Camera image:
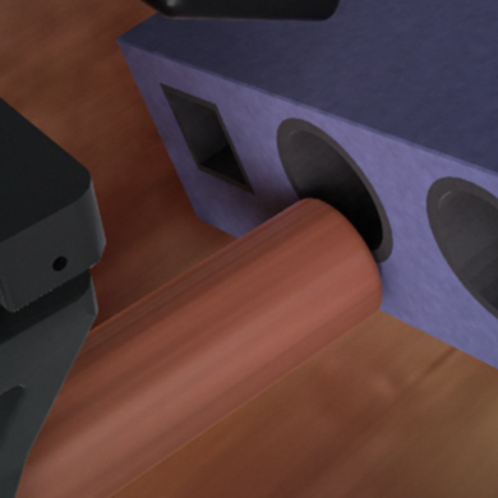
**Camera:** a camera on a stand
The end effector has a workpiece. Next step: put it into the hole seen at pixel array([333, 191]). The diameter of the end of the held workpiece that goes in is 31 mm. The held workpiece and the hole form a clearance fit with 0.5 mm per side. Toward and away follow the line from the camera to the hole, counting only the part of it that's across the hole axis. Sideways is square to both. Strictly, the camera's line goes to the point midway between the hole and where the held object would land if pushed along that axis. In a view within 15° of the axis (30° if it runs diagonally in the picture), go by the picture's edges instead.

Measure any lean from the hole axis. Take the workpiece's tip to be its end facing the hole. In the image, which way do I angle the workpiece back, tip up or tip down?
Tip up
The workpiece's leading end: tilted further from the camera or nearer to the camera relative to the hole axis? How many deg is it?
further, 3°
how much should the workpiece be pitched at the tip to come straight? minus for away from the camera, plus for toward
+3°
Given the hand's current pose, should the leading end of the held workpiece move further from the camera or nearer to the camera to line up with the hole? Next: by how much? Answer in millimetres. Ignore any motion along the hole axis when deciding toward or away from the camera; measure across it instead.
nearer, 14.5 mm
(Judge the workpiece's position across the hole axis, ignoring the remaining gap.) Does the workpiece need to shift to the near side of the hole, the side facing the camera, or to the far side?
near
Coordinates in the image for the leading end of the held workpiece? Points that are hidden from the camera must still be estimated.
(341, 254)
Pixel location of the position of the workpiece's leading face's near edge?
(365, 238)
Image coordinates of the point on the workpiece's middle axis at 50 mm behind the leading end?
(162, 371)
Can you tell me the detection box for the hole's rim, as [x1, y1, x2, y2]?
[285, 130, 382, 251]
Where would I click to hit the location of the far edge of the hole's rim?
(312, 208)
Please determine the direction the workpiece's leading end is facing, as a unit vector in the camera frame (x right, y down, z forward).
[0.76, -0.45, 0.47]
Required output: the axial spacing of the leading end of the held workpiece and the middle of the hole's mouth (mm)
1.7 mm
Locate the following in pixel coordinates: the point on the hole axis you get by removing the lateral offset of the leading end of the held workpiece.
(327, 195)
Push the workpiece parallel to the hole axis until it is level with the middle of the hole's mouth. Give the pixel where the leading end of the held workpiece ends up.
(346, 250)
